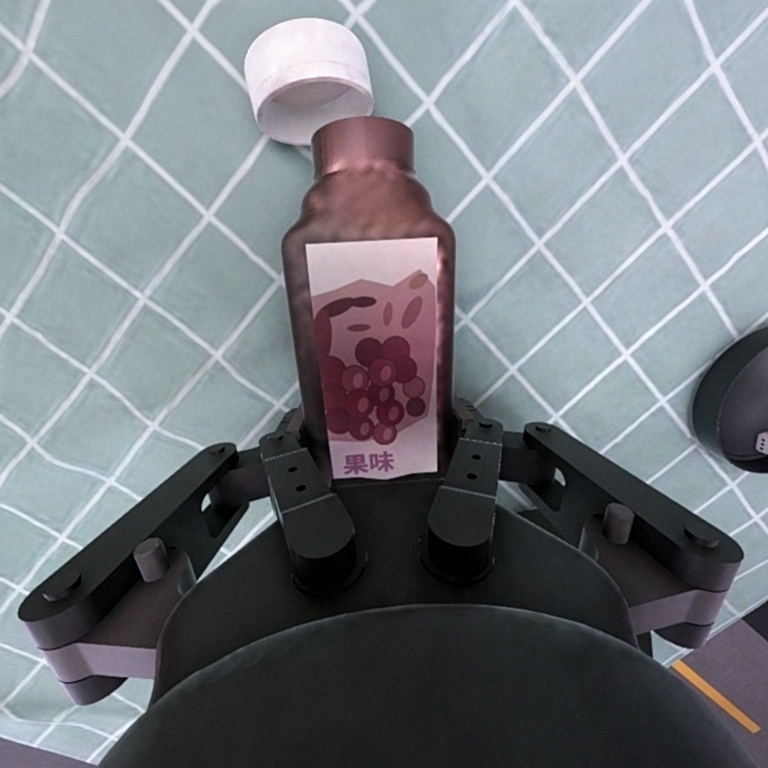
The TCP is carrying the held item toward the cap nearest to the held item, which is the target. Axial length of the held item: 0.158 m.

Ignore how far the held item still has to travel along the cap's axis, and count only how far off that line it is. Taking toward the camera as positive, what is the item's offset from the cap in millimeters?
2.3 mm
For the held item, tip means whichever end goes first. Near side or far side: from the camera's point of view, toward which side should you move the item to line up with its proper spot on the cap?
Far side
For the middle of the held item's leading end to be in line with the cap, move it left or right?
left
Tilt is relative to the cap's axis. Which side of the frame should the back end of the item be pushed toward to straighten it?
Right
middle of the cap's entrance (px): (316, 116)
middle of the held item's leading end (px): (362, 143)
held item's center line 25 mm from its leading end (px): (367, 221)
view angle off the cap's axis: 65 degrees
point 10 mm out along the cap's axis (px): (323, 150)
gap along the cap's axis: 11.2 mm
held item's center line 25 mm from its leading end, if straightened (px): (376, 221)
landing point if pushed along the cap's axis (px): (356, 104)
